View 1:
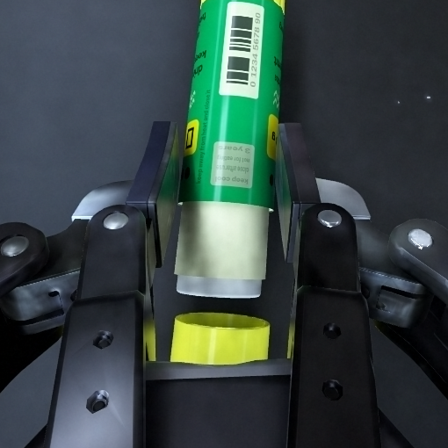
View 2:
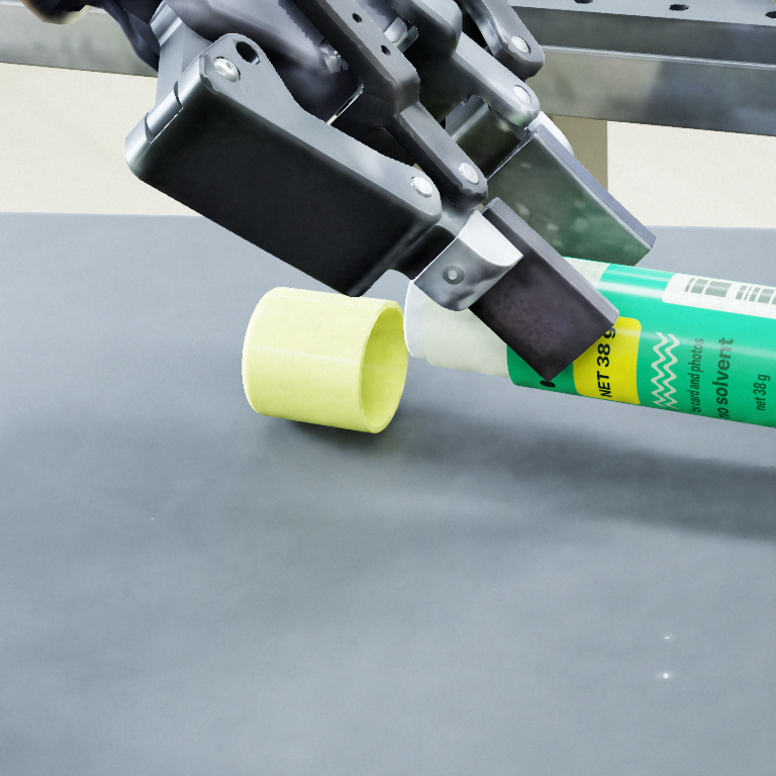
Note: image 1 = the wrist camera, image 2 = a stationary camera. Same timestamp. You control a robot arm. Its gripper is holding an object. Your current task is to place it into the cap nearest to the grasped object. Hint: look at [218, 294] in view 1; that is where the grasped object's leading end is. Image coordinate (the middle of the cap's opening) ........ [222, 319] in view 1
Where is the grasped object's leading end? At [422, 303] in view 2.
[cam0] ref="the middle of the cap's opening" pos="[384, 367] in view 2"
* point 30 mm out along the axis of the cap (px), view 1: [231, 225]
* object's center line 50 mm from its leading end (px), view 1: [232, 131]
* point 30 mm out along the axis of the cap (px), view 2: [507, 384]
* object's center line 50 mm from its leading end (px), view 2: [636, 336]
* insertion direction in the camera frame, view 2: [-0.93, -0.14, 0.35]
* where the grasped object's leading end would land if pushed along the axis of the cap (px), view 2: [383, 297]
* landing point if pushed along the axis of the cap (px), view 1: [215, 328]

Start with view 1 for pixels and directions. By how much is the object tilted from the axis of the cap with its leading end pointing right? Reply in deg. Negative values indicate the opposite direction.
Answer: 1

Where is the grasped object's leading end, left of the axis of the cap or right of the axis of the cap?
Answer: left

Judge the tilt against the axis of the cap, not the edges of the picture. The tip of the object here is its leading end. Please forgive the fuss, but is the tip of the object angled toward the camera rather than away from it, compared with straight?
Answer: Yes

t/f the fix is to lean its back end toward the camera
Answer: true

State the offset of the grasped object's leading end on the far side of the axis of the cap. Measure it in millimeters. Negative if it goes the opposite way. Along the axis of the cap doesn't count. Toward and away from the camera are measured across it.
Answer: -17

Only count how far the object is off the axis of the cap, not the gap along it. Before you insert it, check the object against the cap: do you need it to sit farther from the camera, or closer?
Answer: Farther
